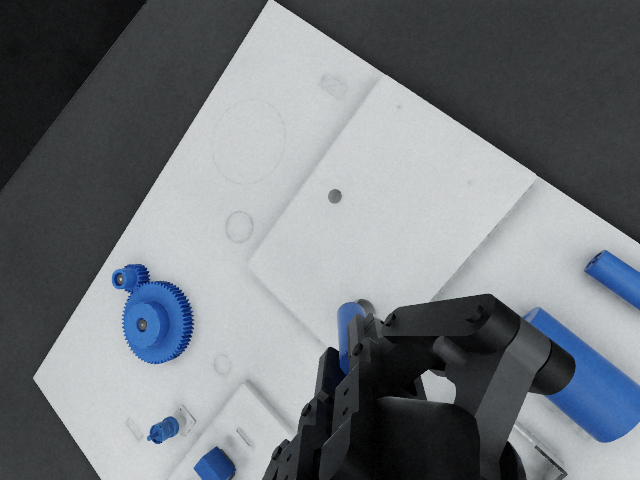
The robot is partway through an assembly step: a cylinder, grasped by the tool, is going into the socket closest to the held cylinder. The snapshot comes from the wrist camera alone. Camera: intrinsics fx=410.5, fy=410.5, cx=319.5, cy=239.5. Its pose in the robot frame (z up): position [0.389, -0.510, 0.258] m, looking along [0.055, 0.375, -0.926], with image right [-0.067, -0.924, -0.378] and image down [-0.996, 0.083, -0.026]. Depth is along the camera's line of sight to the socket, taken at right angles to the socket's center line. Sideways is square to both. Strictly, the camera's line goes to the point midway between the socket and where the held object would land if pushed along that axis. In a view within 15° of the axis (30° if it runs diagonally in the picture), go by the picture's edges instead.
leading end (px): [350, 314]
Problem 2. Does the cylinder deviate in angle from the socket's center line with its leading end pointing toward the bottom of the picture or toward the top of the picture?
up
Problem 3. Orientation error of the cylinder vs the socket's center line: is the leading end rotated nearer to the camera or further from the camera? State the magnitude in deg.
Unclear from this view: probably between 8° further and 36° further. I'd look again from closer, or from another side.
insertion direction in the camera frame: [0.38, 0.03, 0.93]
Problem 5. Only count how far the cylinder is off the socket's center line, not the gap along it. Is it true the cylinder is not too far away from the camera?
No
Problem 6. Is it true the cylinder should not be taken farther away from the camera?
Yes
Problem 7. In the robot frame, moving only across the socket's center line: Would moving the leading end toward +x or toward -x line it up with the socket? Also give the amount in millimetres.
-x, 1.3 mm
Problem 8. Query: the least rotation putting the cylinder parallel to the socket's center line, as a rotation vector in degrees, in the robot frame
[-20, 18, 0]
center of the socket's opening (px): [361, 313]
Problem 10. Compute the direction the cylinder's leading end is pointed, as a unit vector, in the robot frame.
[0.30, 0.34, -0.89]
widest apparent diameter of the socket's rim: 29 px
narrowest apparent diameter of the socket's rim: 27 px
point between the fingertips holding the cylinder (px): [355, 353]
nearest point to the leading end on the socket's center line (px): [353, 317]
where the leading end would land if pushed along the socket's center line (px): [358, 311]
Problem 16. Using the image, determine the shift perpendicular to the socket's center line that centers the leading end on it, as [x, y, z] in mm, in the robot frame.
[-1.3, -1.7, 0.0]
